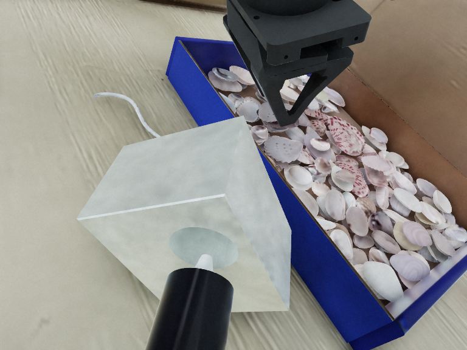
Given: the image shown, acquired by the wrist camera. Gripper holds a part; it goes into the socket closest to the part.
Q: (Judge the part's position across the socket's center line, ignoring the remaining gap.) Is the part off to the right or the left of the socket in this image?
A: The right

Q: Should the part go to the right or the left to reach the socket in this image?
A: The left

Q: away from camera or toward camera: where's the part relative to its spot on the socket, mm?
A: away from camera, 2.3 mm

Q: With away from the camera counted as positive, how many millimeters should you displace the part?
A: -2.3 mm

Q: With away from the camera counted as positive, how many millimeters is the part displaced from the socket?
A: 2.3 mm
